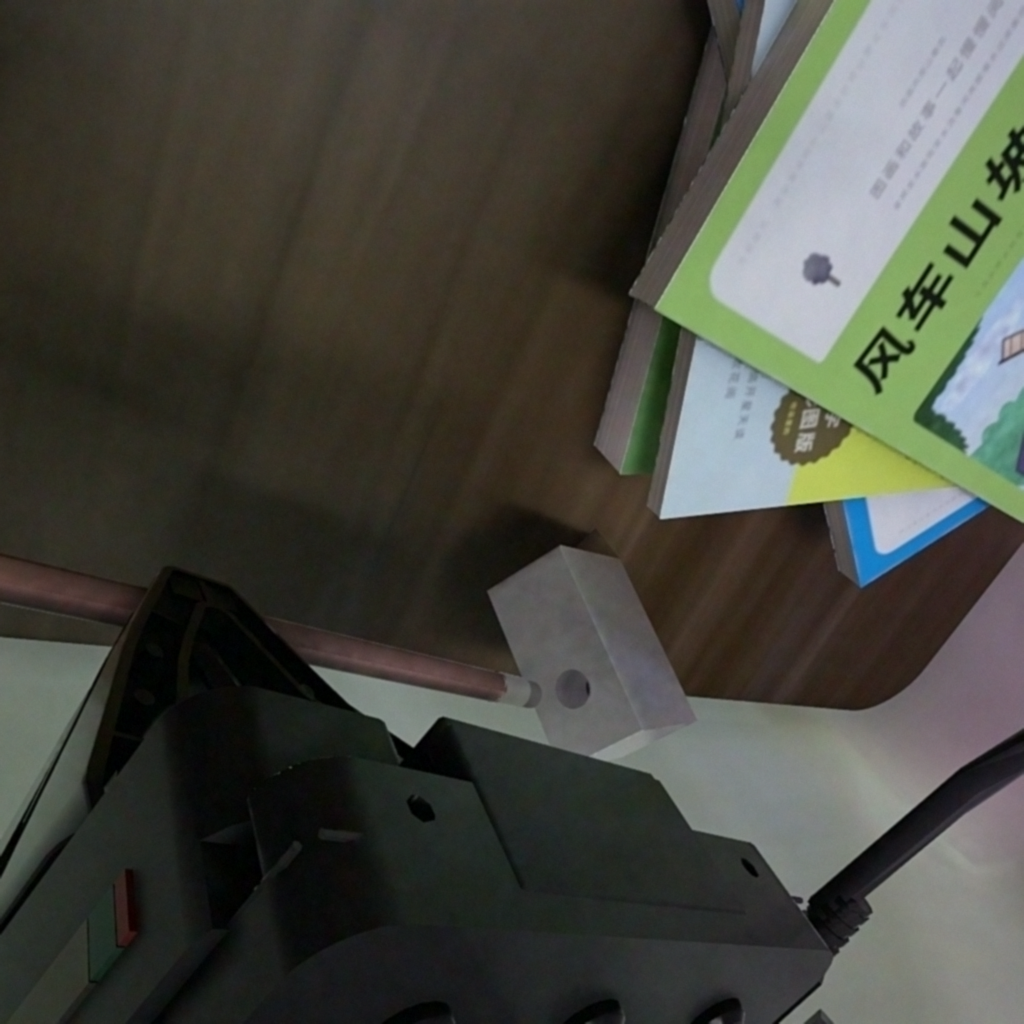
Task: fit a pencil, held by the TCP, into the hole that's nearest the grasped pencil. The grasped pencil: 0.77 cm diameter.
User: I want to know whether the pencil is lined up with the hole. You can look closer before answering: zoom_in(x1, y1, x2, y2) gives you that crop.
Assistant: zoom_in(420, 590, 630, 800)
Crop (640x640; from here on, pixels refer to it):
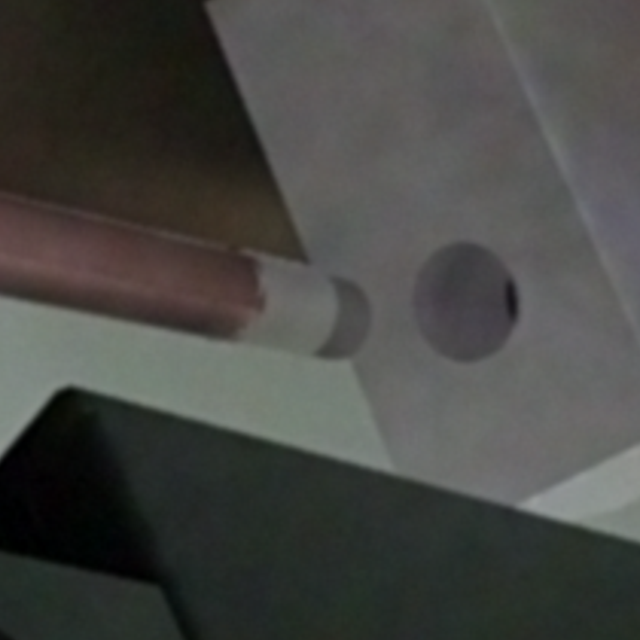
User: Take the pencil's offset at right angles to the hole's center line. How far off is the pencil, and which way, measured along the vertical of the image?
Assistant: 1.0 mm toward the bottom
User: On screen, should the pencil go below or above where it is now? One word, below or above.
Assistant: above
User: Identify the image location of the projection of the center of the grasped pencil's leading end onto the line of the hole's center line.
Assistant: (293, 313)
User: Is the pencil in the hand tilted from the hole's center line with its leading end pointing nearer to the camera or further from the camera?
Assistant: nearer
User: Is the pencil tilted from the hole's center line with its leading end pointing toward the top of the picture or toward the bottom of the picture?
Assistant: down
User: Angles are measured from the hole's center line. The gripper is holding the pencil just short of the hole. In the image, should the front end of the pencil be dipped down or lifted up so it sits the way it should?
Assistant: up
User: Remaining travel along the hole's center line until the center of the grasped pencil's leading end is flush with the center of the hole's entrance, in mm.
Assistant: 31.6 mm
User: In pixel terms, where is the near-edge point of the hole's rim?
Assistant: (517, 298)
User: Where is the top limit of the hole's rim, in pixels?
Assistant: (459, 241)
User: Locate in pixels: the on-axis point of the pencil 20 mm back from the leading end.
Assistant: (189, 286)
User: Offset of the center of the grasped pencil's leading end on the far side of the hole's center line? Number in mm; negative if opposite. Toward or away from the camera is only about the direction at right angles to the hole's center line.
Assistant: -5.1
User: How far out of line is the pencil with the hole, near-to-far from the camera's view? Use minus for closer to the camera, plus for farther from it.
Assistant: -5.1 mm
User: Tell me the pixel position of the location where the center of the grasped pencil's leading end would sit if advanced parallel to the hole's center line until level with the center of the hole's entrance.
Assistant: (513, 308)
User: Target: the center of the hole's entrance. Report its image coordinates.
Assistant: (464, 302)
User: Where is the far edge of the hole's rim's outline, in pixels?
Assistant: (412, 305)
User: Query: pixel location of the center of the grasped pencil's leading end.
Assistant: (345, 321)
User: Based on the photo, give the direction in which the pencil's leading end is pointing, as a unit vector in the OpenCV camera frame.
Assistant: [0.64, 0.29, 0.71]
